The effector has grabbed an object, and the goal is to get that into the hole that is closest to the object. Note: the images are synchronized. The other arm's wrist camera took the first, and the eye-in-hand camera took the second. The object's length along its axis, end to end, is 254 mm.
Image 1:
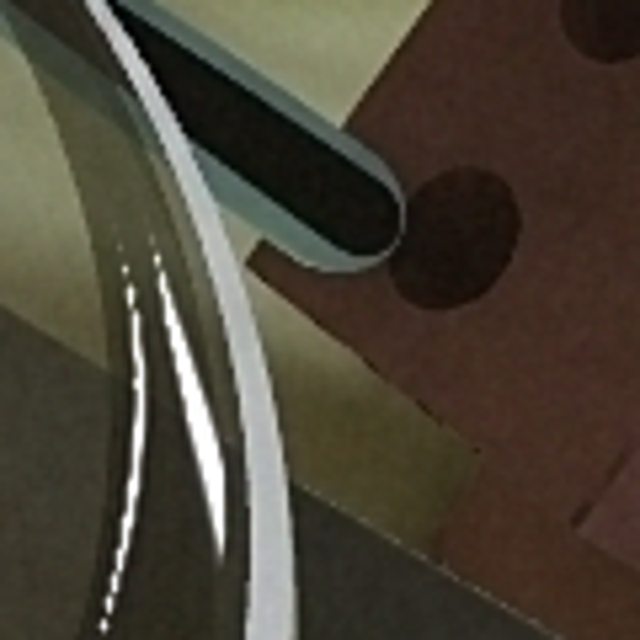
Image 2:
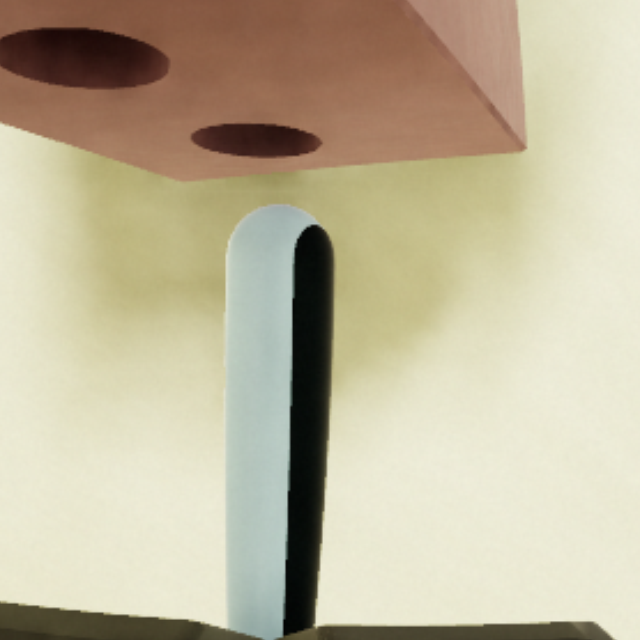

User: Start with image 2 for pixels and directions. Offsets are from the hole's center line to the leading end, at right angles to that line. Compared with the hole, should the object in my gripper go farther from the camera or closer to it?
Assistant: It should go closer to the camera.

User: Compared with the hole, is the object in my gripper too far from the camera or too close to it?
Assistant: It's too far from the camera.

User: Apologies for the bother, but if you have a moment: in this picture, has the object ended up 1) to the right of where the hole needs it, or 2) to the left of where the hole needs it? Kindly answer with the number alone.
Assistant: 1

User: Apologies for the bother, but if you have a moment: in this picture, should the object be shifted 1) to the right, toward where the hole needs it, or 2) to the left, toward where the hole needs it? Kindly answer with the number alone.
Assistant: 2

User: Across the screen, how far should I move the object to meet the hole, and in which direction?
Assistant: 3 mm to the left

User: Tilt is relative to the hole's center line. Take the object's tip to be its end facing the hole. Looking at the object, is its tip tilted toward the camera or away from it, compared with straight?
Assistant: away
